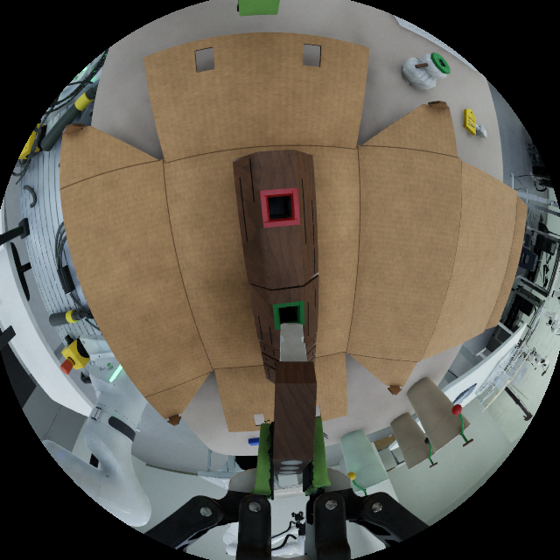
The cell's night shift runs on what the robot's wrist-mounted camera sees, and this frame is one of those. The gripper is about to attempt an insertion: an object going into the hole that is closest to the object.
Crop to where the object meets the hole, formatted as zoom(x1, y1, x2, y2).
zoom(230, 250, 360, 380)
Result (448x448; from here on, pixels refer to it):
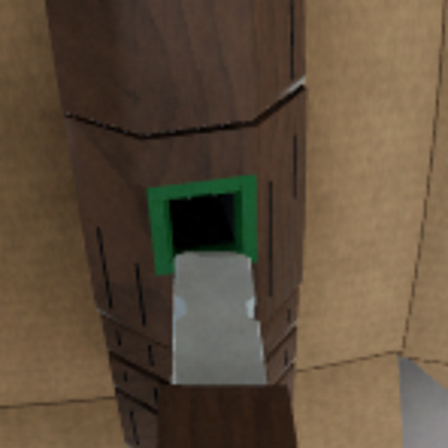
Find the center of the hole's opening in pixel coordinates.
[204, 227]
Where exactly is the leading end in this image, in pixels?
[209, 271]
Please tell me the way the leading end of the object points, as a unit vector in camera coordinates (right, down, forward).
[0.01, -0.41, 0.91]
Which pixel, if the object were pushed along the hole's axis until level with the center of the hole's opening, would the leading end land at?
[192, 210]
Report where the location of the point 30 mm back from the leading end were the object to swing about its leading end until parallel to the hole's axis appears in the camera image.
[246, 402]
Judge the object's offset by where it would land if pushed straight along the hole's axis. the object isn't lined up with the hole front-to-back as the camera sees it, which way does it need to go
back, away from the camera
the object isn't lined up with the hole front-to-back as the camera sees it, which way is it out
forward, toward the camera
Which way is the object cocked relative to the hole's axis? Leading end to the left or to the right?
right
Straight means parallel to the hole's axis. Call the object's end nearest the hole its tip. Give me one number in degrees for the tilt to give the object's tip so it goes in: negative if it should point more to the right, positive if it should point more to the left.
+7°
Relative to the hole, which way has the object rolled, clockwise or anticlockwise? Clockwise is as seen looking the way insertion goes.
clockwise
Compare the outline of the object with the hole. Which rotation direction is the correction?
Counterclockwise
